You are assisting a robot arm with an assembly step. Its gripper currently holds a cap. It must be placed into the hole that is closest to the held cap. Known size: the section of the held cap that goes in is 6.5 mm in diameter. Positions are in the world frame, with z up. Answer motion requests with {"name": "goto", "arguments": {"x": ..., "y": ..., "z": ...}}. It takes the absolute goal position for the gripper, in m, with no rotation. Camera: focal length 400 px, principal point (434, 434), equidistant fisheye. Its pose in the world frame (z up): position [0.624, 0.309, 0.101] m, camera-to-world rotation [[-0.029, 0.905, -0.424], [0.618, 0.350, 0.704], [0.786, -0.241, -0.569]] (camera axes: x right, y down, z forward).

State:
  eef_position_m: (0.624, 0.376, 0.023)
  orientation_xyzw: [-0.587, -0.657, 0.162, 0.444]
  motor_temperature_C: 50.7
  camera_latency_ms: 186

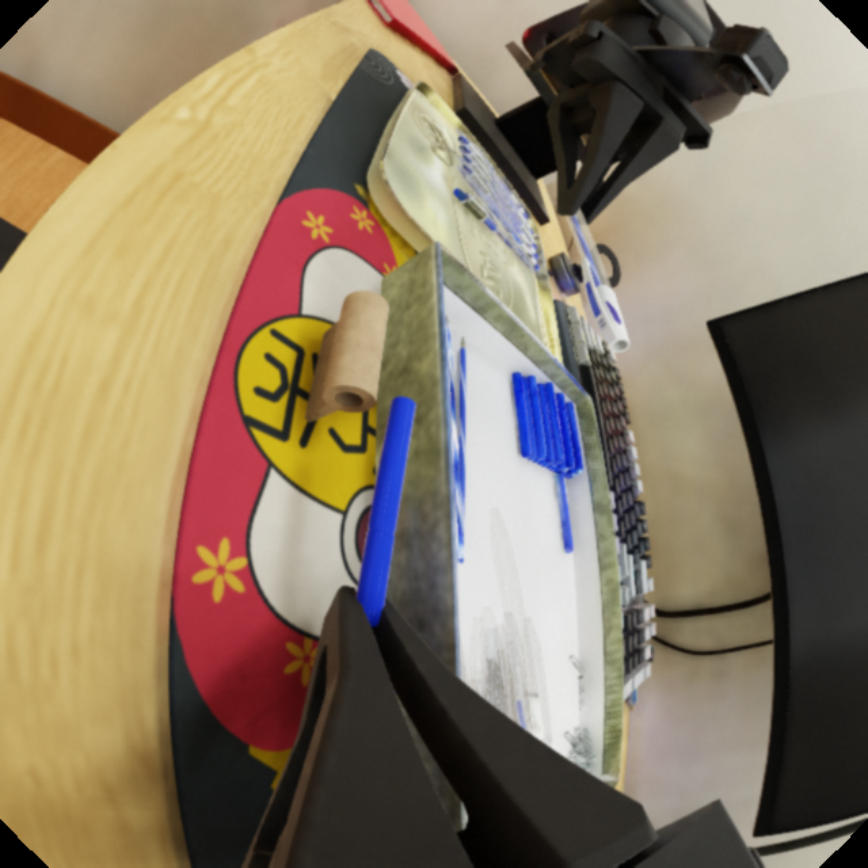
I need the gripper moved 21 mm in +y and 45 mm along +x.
{"name": "goto", "arguments": {"x": 0.669, "y": 0.397, "z": 0.023}}
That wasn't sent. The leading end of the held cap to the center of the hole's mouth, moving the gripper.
{"name": "goto", "arguments": {"x": 0.622, "y": 0.369, "z": 0.009}}
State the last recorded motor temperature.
50.7 C
